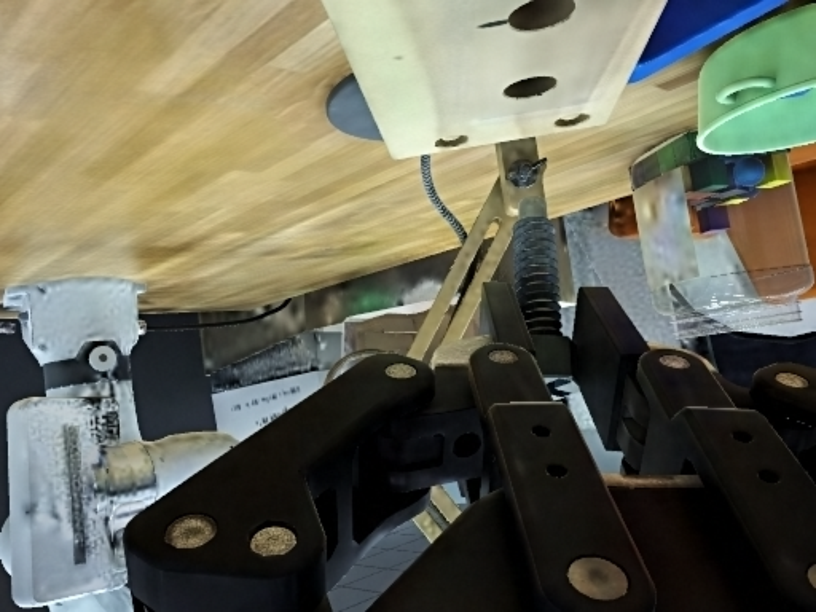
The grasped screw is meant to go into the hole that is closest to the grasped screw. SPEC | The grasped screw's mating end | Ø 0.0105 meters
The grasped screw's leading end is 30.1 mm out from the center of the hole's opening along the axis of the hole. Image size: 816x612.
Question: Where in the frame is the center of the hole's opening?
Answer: (530, 88)

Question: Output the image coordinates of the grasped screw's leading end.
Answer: (532, 202)

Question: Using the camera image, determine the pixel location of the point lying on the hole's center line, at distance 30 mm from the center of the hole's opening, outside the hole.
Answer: (548, 198)

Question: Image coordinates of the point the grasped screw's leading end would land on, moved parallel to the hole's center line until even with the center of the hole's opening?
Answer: (514, 93)

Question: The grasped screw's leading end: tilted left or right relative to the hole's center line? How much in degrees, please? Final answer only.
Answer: Right, 5°

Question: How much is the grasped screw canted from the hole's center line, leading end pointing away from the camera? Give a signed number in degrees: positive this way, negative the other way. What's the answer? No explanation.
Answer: 21

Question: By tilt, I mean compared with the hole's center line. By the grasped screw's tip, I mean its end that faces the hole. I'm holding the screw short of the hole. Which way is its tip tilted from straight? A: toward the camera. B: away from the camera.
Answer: B

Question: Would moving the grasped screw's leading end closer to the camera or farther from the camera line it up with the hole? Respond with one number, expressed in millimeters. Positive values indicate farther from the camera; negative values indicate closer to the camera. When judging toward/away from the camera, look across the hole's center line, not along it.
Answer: -1.6
